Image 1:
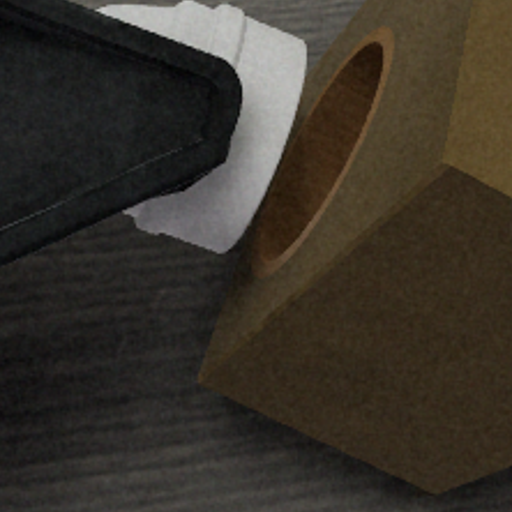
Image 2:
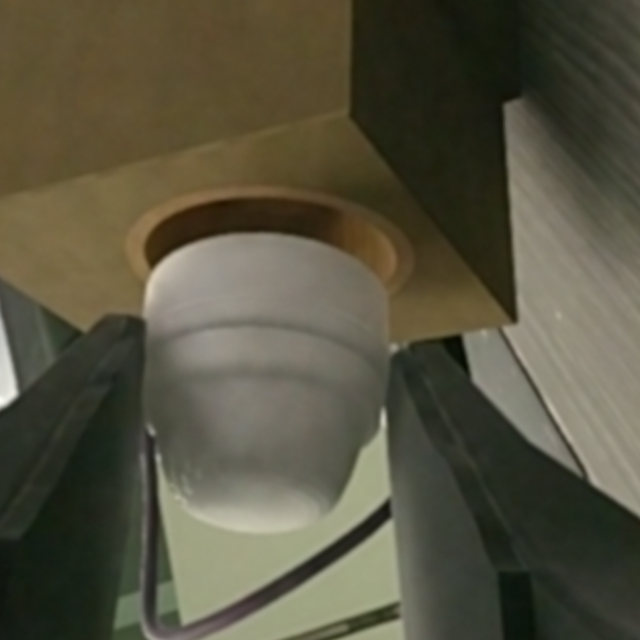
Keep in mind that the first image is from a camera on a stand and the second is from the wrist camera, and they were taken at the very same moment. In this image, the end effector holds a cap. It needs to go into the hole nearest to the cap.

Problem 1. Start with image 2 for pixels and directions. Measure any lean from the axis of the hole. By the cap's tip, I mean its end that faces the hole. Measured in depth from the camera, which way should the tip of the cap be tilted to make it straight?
Toward the camera
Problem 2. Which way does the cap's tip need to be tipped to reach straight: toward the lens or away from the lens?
Toward the lens, by 6.7°.
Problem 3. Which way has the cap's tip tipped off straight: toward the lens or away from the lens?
Away from the lens, by 6.7°.
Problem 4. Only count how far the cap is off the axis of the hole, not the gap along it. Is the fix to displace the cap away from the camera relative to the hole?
Yes
